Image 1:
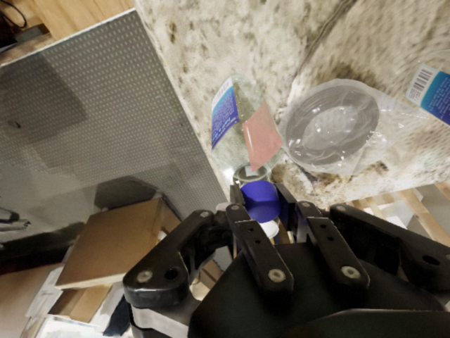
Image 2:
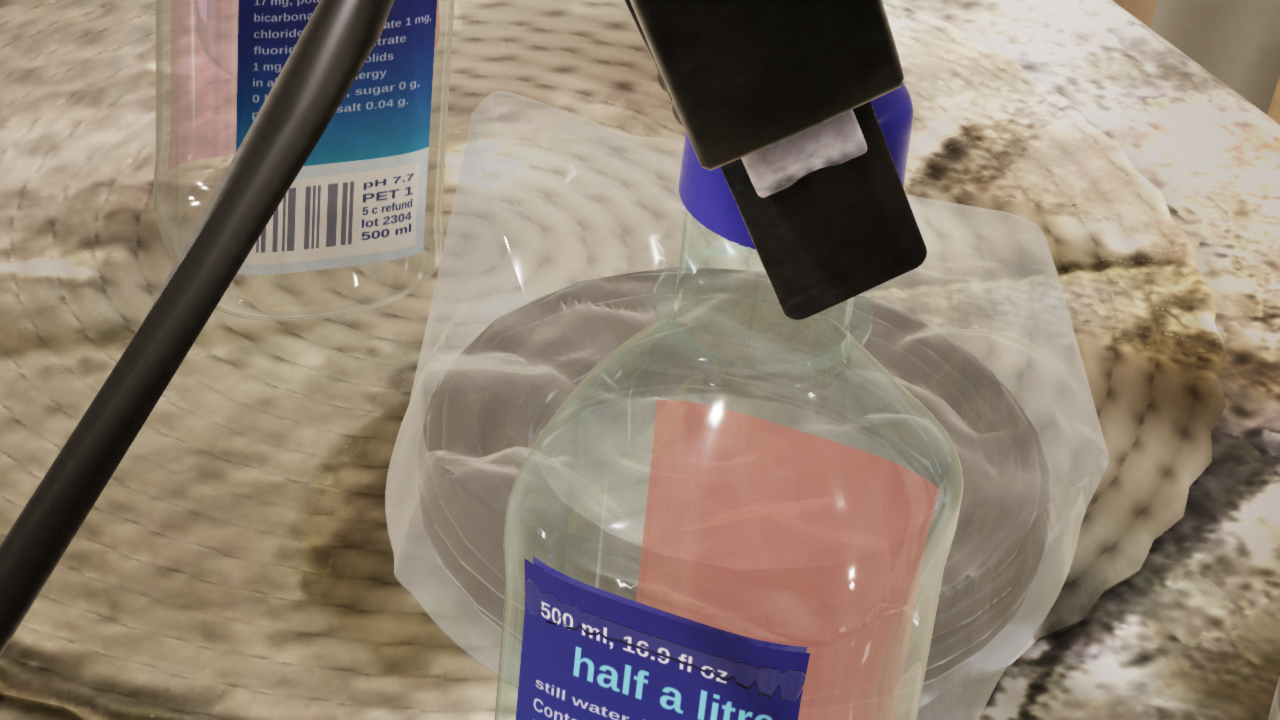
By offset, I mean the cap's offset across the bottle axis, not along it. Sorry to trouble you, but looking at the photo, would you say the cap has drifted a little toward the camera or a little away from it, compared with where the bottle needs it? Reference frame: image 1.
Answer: away
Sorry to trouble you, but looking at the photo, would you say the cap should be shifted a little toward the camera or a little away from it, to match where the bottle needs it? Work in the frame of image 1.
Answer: toward
